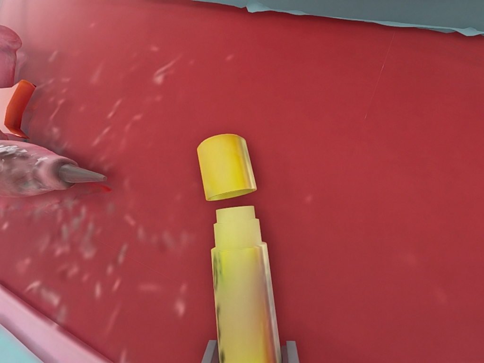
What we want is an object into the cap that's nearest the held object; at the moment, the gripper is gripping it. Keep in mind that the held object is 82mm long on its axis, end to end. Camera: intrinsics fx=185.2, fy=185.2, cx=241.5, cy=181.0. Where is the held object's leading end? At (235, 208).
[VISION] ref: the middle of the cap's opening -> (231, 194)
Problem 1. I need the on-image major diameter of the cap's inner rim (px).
45 px

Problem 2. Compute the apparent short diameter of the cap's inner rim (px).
6 px

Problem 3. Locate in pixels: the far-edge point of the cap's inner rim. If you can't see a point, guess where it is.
(232, 197)

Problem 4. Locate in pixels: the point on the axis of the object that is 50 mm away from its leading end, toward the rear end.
(247, 332)

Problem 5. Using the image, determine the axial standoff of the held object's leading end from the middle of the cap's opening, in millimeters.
7 mm

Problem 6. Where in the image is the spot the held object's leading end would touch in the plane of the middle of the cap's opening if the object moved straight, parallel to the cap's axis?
(232, 194)

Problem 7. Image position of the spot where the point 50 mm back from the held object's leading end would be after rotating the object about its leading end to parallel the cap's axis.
(260, 330)

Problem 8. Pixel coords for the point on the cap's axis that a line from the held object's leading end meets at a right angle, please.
(234, 208)

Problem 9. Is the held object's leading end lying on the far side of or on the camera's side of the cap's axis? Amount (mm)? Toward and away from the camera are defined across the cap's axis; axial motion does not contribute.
Hard to tell from this view: probably between 6 mm to the camera's side and 10 mm to the far side. A closer look or another angle would help.

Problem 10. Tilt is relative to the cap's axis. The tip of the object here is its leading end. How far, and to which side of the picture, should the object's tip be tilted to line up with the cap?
5.9° to the left

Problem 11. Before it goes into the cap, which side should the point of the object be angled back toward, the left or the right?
It should be angled back toward the left.
